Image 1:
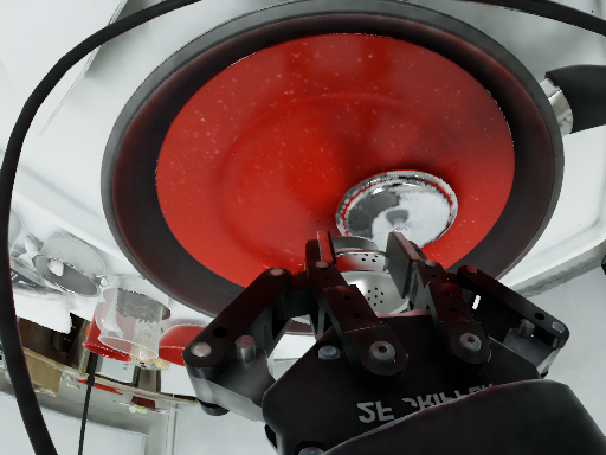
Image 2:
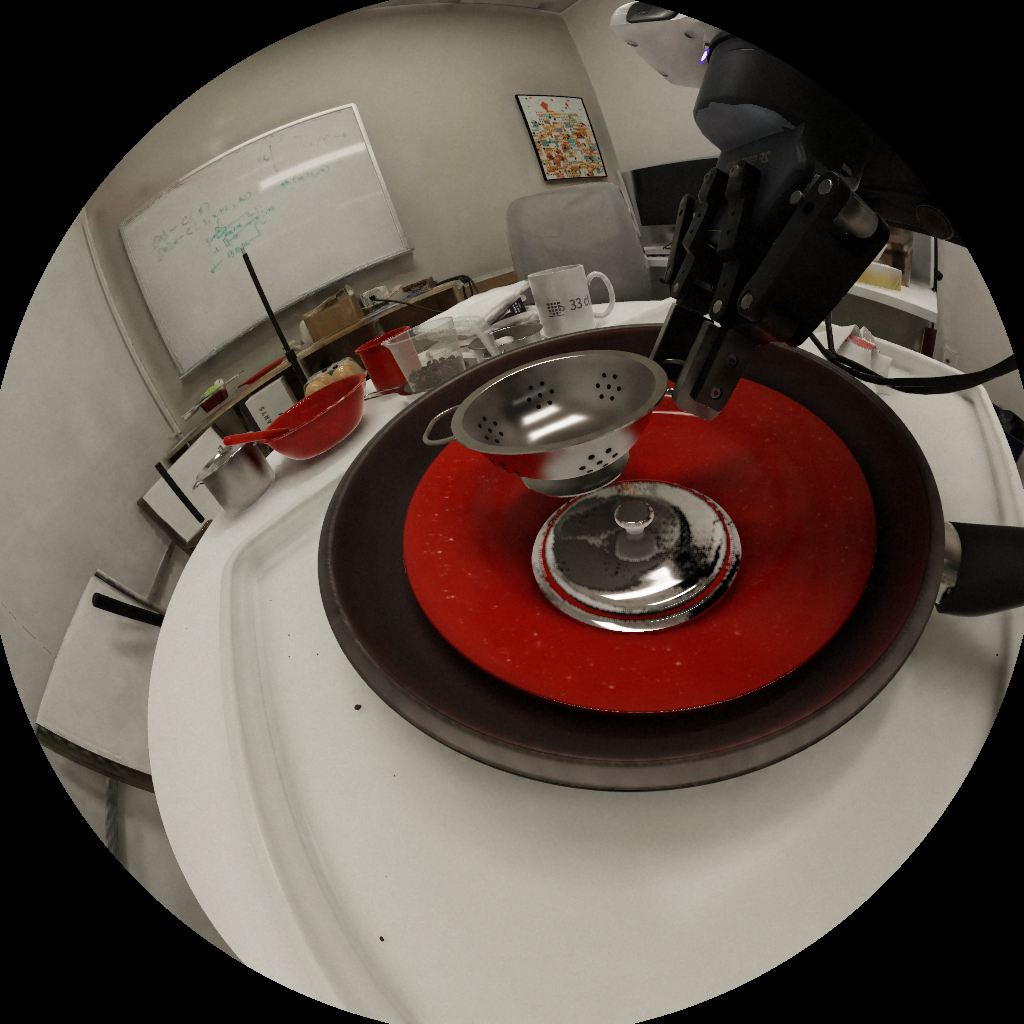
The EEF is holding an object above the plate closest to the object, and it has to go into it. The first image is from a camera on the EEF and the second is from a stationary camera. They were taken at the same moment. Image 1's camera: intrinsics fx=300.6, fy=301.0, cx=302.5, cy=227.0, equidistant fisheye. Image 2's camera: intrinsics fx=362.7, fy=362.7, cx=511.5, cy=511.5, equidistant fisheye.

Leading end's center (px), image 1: [343, 256]
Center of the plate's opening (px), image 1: [341, 222]
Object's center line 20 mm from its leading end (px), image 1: [344, 279]
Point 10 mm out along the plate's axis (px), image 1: [342, 233]
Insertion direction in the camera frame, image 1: [0.00, -0.78, 0.62]
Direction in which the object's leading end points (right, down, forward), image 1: [0.00, -0.80, 0.59]
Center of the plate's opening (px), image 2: [636, 456]
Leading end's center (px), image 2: [574, 460]
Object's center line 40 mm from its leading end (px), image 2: [555, 389]
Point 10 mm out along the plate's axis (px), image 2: [635, 440]
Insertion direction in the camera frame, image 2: [0.27, 0.72, 0.64]
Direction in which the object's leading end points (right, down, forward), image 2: [0.30, 0.72, 0.62]
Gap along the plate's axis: 7 mm
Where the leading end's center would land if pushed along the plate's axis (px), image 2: [576, 471]
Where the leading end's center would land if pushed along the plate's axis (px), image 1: [342, 249]
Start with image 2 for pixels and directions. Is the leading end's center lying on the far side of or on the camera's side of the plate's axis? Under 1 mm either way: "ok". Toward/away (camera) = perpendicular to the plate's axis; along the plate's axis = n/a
Camera's side
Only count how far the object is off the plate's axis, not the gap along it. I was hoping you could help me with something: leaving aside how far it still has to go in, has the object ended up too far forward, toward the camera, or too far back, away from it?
forward
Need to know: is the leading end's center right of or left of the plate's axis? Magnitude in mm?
Left, 33 mm
